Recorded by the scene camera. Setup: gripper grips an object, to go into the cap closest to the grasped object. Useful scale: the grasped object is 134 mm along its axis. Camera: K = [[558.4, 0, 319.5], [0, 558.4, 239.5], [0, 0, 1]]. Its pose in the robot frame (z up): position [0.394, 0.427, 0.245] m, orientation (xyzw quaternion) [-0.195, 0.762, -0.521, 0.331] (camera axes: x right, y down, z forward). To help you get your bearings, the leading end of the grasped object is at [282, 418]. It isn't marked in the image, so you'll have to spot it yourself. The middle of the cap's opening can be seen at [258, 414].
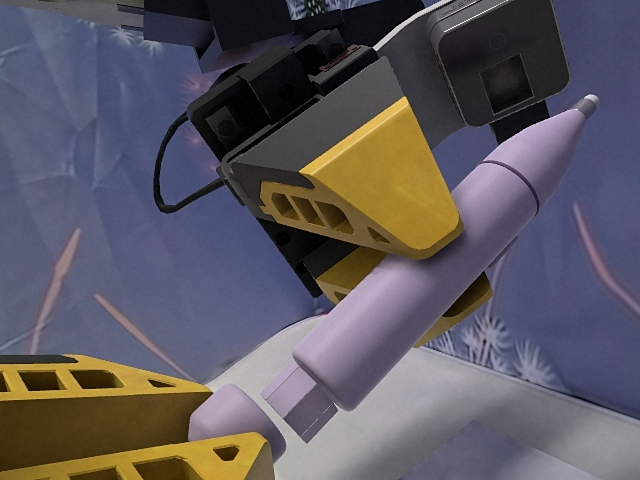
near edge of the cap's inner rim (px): [261, 409]
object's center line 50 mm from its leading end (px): [415, 282]
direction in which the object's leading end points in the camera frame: [-0.70, 0.66, -0.26]
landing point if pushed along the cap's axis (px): [270, 431]
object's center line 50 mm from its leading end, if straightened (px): [408, 291]
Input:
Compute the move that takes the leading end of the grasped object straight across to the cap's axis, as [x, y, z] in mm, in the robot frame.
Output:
[-0.9, 2.0, 6.7]
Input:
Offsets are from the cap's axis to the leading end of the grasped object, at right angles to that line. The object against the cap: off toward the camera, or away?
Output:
away
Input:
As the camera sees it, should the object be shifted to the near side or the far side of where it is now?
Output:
the near side
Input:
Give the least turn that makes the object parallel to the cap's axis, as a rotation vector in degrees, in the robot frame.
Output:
[6, 1, 7]
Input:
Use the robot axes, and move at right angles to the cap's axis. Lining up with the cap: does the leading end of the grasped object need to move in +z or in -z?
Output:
+z
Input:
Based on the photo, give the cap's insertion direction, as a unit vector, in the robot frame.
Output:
[0.23, 0.94, -0.25]
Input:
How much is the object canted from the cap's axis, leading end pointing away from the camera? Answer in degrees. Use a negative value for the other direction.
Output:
+9
